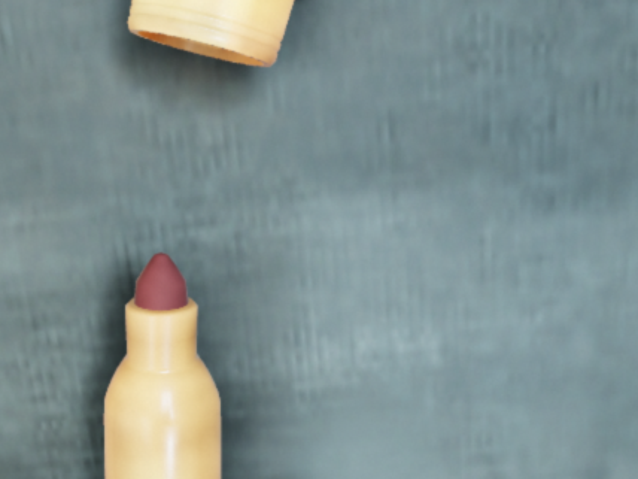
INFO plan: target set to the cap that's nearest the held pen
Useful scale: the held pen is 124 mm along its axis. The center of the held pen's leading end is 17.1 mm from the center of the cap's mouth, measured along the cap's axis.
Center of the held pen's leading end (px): [160, 252]
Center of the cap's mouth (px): [200, 48]
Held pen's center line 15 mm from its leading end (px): [162, 408]
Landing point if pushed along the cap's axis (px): [212, 46]
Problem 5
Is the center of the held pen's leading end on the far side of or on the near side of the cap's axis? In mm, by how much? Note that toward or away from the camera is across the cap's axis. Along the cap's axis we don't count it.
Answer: 4.7 mm to the near side
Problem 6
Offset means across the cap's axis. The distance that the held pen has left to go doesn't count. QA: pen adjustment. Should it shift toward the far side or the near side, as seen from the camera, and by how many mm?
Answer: Far side, 4.7 mm
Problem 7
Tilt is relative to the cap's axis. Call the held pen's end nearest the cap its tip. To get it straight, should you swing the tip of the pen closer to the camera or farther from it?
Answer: farther
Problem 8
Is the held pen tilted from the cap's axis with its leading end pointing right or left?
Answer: Left
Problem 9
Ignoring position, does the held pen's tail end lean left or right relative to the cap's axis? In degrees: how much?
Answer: 14.2 degrees right
